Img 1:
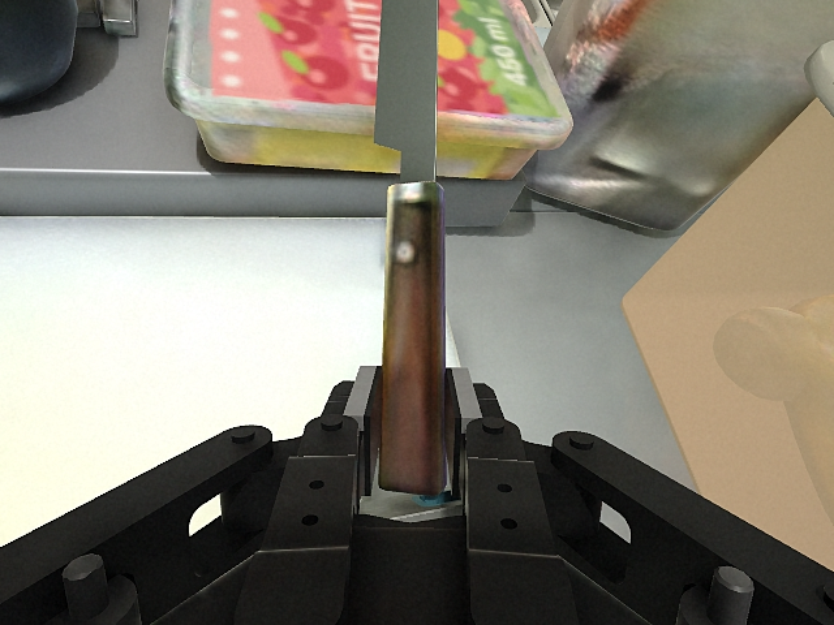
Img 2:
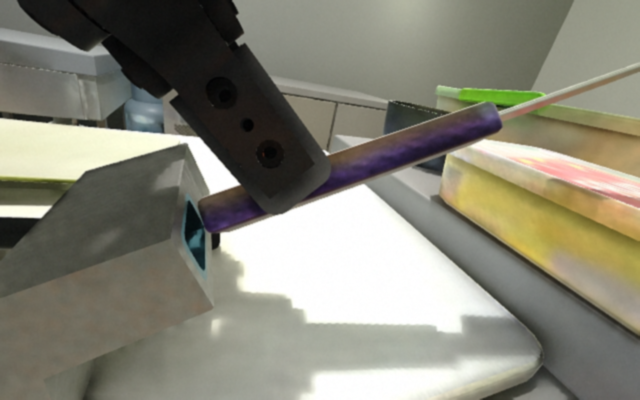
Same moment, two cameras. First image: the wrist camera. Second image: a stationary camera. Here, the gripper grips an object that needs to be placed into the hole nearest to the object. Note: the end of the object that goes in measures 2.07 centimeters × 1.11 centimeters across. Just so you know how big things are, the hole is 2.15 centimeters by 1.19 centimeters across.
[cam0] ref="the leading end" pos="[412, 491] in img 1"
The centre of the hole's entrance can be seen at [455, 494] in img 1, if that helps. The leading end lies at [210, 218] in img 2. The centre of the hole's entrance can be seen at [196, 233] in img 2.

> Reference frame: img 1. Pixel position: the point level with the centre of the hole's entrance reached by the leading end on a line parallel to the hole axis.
[413, 498]
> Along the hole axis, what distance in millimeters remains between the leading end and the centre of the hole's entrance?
2 mm
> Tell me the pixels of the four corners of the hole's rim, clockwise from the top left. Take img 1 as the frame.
[417, 496], [478, 485], [494, 493], [429, 505]
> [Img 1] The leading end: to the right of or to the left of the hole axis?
Left
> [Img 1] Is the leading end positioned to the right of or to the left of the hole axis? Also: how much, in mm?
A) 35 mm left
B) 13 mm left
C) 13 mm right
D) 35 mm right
B
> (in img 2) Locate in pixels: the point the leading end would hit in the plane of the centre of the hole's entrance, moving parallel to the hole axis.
[202, 221]
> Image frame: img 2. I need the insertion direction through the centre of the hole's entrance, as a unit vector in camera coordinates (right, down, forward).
[-0.92, 0.33, -0.20]
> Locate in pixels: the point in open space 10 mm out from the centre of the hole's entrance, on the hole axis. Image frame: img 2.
[232, 220]
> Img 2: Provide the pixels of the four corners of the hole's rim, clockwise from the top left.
[188, 196], [205, 228], [205, 275], [183, 239]
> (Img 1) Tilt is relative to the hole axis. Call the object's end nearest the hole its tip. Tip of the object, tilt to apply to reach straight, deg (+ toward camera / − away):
2°
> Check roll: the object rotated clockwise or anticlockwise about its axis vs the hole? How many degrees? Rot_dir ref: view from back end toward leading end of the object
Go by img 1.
37° clockwise
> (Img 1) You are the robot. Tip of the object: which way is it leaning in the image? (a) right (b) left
b
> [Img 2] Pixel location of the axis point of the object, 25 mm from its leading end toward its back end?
[285, 192]
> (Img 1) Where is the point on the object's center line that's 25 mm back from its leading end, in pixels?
[413, 410]
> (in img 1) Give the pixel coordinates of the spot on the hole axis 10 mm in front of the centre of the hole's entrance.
[452, 462]
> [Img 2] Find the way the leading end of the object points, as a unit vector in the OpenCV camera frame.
[-0.94, 0.34, -0.09]
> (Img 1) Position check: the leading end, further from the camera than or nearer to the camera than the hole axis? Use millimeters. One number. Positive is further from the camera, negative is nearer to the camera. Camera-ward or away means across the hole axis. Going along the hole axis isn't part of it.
0
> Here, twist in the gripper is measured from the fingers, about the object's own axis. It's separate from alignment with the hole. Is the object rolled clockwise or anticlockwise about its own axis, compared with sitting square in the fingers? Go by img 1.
Clockwise
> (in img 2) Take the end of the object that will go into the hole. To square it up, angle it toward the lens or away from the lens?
Toward the lens
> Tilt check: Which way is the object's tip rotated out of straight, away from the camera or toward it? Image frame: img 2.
The tip is rotated 6° away from the camera.
